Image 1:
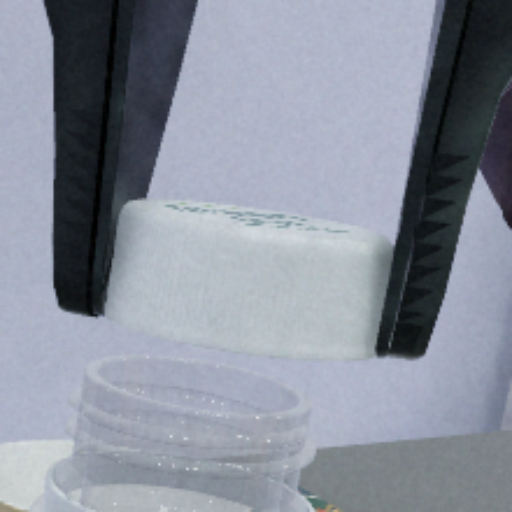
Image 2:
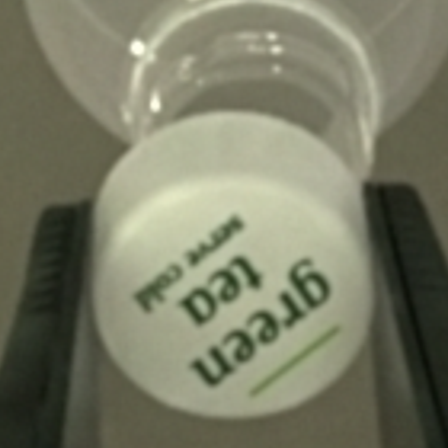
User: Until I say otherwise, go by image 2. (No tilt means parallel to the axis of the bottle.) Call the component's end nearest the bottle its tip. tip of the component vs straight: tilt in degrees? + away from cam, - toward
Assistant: -2.6°
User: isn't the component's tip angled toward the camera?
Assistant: yes
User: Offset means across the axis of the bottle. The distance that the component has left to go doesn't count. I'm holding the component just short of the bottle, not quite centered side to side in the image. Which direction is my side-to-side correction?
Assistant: Rightward.
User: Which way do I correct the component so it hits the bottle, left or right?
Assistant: right
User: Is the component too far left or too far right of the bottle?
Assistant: left
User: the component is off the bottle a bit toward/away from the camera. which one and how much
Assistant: away, 5 mm
